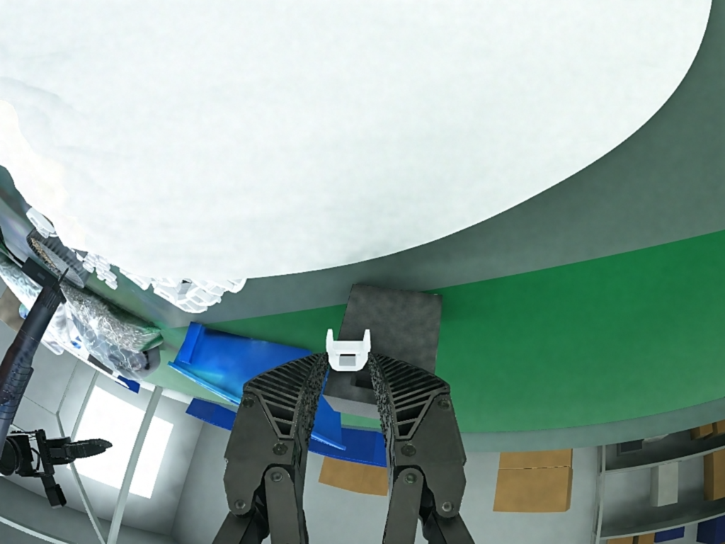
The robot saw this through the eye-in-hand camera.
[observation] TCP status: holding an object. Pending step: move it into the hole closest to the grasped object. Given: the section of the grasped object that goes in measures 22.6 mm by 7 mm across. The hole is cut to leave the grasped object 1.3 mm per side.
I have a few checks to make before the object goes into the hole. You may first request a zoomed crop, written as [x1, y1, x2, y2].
[260, 290, 440, 470]
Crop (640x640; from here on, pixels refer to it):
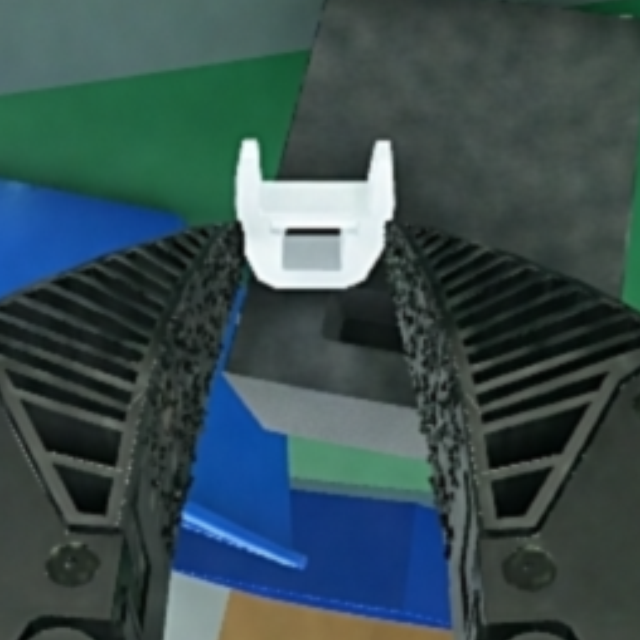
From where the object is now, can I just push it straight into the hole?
Not yet. Tilt the object's rear end 11.8 deg left and 10.4 deg towards the camera, pivoting on its leading end. Roll it 15.3 deg clockwise, as seen from its rear end. Move the object 12 mm right and 12 mm towards the camera. Then push it straight in.
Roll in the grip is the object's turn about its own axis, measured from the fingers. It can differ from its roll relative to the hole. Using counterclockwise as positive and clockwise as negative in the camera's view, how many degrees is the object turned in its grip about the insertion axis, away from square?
+2.3°
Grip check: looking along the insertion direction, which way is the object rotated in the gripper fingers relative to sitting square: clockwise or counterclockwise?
Counterclockwise
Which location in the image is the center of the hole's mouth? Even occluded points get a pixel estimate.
(403, 324)
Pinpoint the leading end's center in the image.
(310, 272)
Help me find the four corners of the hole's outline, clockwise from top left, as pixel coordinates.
(332, 282), (488, 308), (477, 365), (319, 338)
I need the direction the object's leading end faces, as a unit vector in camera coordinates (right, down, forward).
[-0.07, 0.76, 0.64]
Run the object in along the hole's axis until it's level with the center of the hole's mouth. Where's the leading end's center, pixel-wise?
(311, 276)
